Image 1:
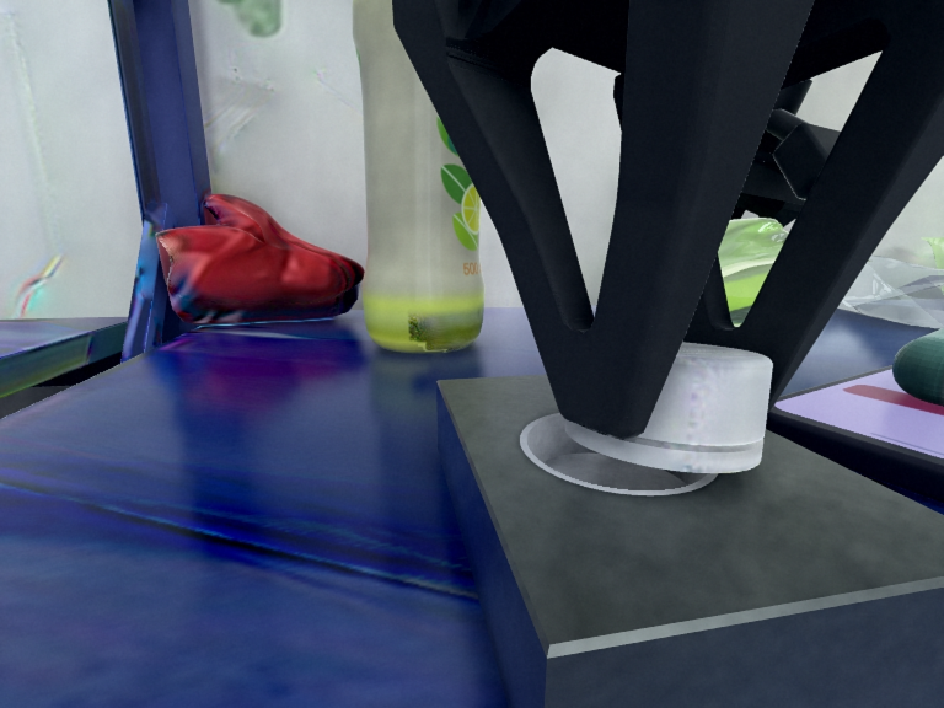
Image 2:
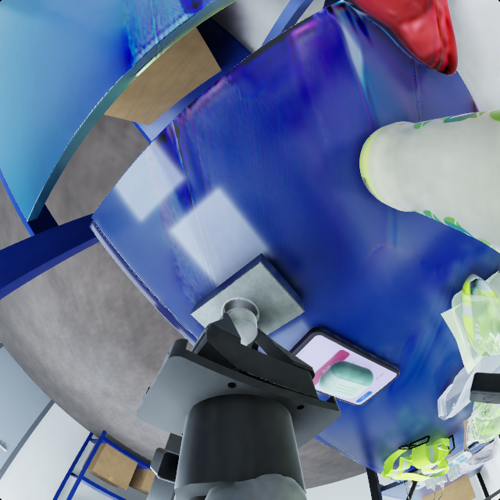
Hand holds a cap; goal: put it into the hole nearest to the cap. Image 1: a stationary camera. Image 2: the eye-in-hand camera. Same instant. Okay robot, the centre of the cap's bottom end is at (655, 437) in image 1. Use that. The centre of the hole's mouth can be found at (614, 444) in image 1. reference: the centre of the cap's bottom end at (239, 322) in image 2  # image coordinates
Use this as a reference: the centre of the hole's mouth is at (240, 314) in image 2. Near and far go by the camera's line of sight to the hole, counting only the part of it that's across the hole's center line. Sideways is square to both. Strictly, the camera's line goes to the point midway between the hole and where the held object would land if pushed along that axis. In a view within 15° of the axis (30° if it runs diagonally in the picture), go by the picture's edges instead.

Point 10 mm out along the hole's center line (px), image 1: (618, 392)
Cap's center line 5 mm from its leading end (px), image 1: (658, 409)
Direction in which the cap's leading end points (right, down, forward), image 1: [-0.05, 0.99, 0.13]
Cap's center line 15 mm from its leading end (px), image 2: (239, 332)
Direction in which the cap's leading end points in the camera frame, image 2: [-0.03, -0.32, 0.95]
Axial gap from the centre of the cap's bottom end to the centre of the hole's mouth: 0.30 cm
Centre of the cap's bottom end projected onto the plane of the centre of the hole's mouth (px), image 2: (239, 320)
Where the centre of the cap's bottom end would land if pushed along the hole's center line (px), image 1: (654, 453)

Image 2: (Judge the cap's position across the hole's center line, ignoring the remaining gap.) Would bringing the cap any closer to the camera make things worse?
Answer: No

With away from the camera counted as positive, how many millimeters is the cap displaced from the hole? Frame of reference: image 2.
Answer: 6.9 mm

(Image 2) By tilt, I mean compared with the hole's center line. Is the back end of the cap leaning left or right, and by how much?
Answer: Right, 6.6°

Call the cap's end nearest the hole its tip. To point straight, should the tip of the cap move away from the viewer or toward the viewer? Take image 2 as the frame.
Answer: toward

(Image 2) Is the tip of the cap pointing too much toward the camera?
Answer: No
